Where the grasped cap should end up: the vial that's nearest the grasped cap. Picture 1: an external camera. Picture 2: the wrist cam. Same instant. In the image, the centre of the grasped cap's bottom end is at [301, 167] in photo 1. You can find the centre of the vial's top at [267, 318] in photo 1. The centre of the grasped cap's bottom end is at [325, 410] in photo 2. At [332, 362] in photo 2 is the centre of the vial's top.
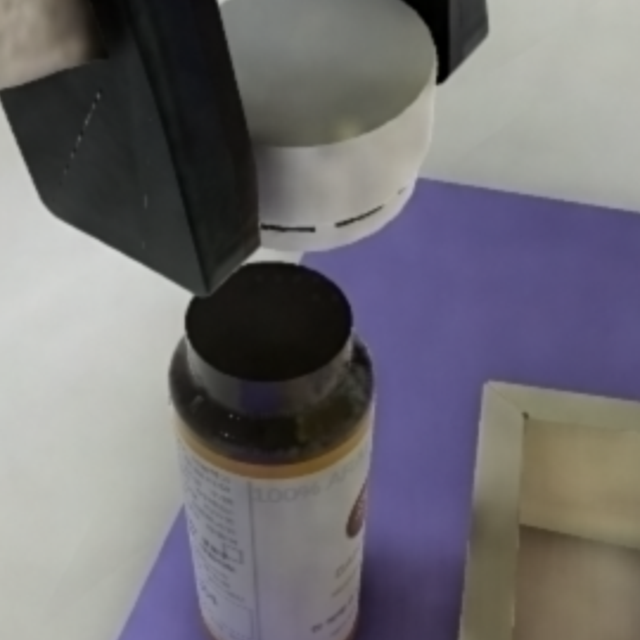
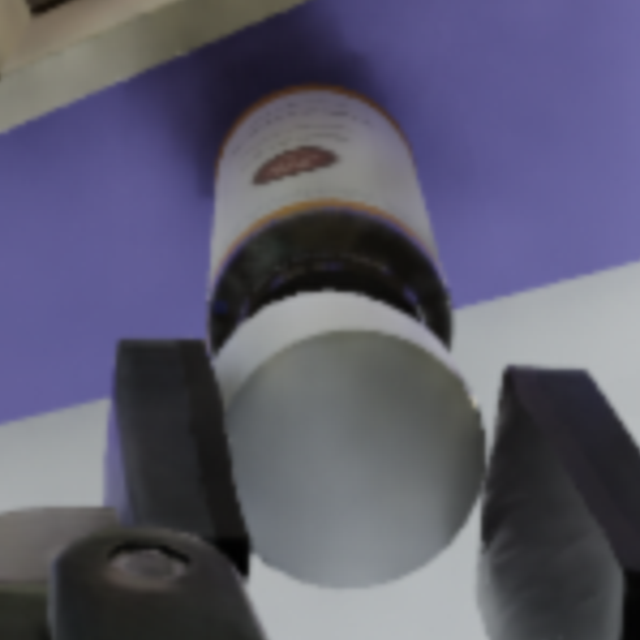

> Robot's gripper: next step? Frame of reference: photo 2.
Swing the grasped cap's rear end 7 deg left and 4 deg away from the camera, pivoting on its leading end. Shift the grasped cap 1.0 mm right and 3.8 mm away from the camera. Then guide it straight on.
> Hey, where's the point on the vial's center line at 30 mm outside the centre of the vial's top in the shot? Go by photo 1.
[256, 90]
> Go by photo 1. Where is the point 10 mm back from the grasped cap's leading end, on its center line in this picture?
[301, 86]
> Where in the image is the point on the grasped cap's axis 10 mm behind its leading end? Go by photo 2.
[343, 447]
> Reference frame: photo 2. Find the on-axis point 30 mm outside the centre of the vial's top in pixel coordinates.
[345, 492]
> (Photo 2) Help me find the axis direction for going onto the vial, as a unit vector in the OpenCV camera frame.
[0.11, -0.25, 0.96]
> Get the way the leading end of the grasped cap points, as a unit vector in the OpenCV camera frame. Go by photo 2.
[0.00, -0.17, 0.99]
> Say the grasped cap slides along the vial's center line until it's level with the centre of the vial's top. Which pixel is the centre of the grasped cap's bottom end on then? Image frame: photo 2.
[318, 325]
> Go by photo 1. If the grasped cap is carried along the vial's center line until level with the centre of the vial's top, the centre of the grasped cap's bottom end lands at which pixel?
[302, 323]
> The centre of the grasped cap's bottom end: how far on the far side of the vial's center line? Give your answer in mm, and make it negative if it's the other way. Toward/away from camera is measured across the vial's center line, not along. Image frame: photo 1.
-1.0
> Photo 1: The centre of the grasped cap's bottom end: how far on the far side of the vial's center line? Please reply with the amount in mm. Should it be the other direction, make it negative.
-1.0
